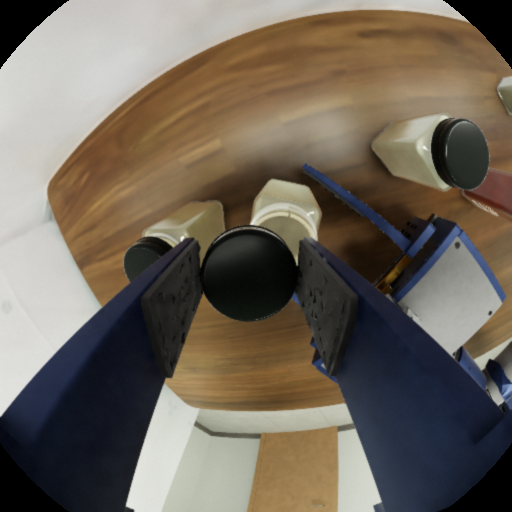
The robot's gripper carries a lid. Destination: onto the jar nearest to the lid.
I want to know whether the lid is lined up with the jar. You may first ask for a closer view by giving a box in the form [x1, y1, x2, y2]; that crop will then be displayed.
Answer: [140, 160, 320, 340]
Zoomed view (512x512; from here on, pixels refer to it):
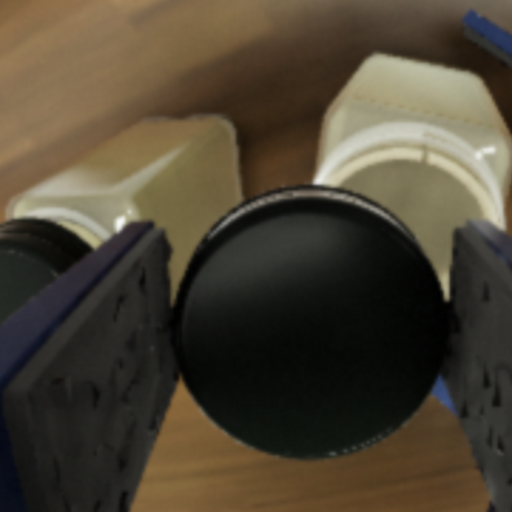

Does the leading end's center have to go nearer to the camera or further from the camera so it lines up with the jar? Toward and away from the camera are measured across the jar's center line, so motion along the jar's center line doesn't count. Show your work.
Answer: Leading end at (309, 314), jar at (402, 244)
Gap along the axis ≈ 17.4 mm
Pushed straight on, it lands at (326, 266)
Its miss has a component of 39.3 px further from the camera
Scale that way ≈ 4.99 px/mm
Offset = 39.3 / 4.99 = 7.9 mm
Answer: nearer

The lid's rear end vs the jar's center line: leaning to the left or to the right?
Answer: right

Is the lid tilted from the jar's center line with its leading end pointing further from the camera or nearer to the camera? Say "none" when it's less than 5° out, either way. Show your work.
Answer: If it were straight, the lid would be seen about 32° from end-on
It's seen about 17° from end-on
Its rear end leans 32 - 17 = 15° nearer to the camera, so its leading end points further from the camera
Answer: further

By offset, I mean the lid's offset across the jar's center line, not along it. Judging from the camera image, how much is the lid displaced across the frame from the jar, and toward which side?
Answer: 12.5 mm toward the left

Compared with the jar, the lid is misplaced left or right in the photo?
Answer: Left
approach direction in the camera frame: [0.15, -0.45, 0.88]
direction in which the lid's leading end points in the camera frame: [-0.05, -0.23, 0.97]
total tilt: 18°
